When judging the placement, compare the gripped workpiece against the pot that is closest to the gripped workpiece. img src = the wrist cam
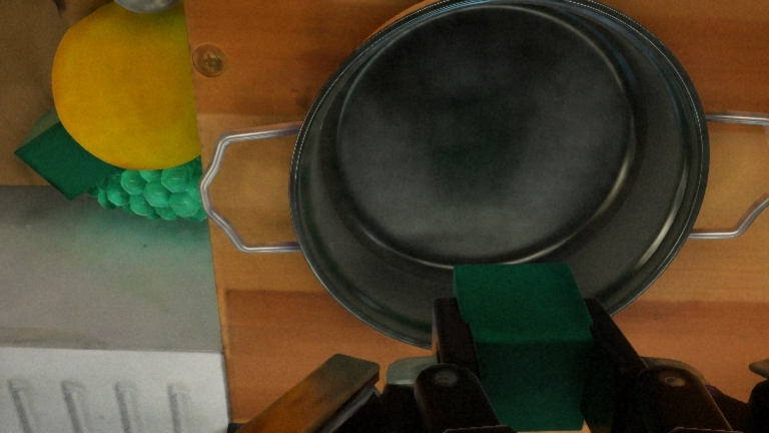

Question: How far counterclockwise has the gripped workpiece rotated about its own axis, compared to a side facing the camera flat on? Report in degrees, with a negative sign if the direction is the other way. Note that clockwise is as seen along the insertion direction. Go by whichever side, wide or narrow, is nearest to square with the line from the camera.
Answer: -15
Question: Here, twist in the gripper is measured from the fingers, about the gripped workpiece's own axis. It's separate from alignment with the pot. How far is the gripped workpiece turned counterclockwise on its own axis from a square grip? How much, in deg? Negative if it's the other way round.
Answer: 1
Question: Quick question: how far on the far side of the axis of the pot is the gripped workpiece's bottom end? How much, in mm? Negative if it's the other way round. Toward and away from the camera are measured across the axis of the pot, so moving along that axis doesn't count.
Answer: 31.3
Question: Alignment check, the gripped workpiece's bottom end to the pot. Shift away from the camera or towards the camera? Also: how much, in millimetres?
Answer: towards, 31.3 mm
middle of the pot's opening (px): [496, 202]
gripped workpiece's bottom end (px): [506, 307]
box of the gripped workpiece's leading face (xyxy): [449, 261, 568, 349]
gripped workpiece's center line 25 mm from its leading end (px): [524, 377]
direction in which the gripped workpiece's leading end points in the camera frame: [-0.01, -0.53, 0.85]
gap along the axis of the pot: 1.6 mm
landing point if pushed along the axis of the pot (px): [505, 303]
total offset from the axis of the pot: 31.6 mm
